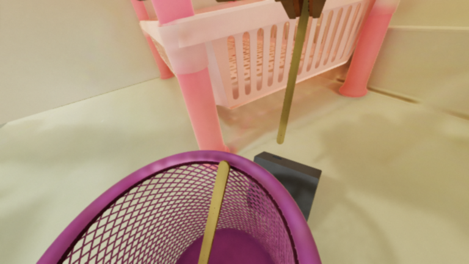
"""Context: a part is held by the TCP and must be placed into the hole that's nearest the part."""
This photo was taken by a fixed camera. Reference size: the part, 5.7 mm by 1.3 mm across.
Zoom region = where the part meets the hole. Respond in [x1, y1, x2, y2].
[220, 90, 320, 190]
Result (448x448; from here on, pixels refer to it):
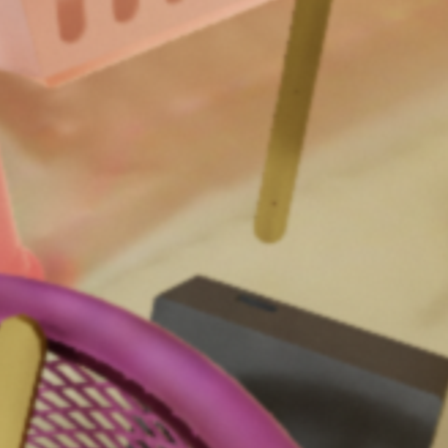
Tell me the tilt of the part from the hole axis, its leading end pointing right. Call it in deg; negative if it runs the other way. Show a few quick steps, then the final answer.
Leading end at (266, 242)
30 mm back along its center line: (297, 84)
If it were straight, that would be at (301, 82)
The difference has a component of 3.2 px left
At about 5.9 px/mm, that's 3.2 / 5.9 = 0.5 mm
Its rear end leans asin(0.5 / 30) = 1° that way, so its leading end points right
Final answer: 1
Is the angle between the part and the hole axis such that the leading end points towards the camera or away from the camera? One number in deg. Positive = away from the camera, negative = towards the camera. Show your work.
If it were straight, the part would be seen about 76° from end-on
It's seen about 69° from end-on
Its rear end leans 76 - 69 = 7° towards the camera, so its leading end points away from the camera
Final answer: 7
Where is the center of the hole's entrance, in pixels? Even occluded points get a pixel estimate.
(256, 303)
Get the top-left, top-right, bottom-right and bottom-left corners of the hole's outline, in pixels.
(233, 299), (240, 294), (279, 308), (273, 312)
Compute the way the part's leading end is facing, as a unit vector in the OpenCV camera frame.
[-0.09, 0.94, 0.33]
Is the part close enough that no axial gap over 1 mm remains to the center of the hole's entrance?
no
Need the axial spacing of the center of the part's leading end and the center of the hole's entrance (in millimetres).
12.2 mm
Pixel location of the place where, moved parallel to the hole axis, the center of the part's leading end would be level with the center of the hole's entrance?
(253, 302)
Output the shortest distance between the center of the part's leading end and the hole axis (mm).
0.6 mm
